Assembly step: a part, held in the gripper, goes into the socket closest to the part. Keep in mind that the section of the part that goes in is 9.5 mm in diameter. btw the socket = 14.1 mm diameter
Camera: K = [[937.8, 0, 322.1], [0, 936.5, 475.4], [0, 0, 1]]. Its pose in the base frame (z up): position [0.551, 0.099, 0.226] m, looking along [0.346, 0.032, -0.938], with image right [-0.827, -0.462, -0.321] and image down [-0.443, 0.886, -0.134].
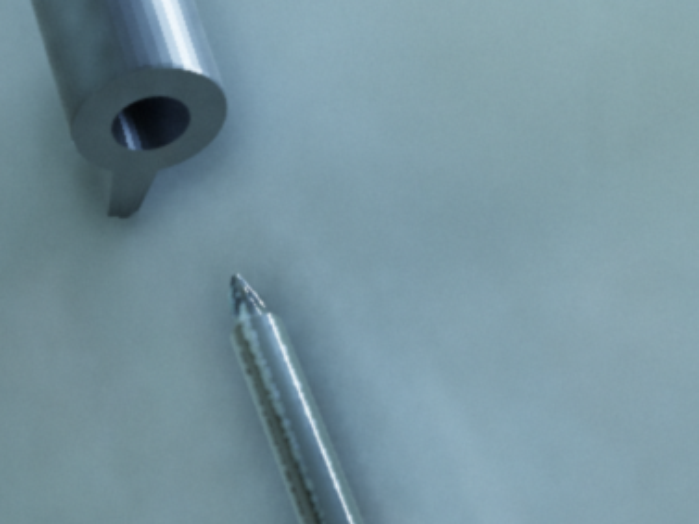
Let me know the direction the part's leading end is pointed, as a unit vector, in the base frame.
[0.79, -0.61, -0.10]
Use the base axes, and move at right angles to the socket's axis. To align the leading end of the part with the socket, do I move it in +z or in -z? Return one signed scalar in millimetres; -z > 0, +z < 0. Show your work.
Move right ≈ -5.8 mm, along [-0.64, -0.71, -0.30]
Move away from the camera ≈ -6.9 mm, along [0.20, 0.23, -0.95]
z: -5.8 × -0.3 + -6.9 × -0.95 = 8.3 mm
So: -8.3
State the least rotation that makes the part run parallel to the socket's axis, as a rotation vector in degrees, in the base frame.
[-4, -4, -4]
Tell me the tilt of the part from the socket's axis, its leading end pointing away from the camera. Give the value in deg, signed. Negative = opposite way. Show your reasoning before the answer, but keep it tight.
If it were straight, the part would be seen about 63° from end-on
It's seen about 57° from end-on
Its back end leans 63 - 57 = 6° towards the camera, so its leading end points away from the camera
So: 6
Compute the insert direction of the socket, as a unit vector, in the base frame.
[0.74, -0.67, 0.00]
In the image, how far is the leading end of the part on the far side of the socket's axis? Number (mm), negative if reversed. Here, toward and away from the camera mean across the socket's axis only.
6.9
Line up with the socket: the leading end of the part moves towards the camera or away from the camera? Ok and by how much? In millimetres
towards, 6.9 mm
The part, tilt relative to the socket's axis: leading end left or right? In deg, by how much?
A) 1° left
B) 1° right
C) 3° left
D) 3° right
C
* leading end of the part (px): x=235, y=275
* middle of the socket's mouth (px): x=151, y=124
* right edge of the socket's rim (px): x=190, y=112
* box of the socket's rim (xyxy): [111, 96, 190, 150]
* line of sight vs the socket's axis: 54°
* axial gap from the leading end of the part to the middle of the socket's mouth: 28.7 mm
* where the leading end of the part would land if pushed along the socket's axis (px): x=189, y=137
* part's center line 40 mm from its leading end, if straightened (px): x=304, y=488
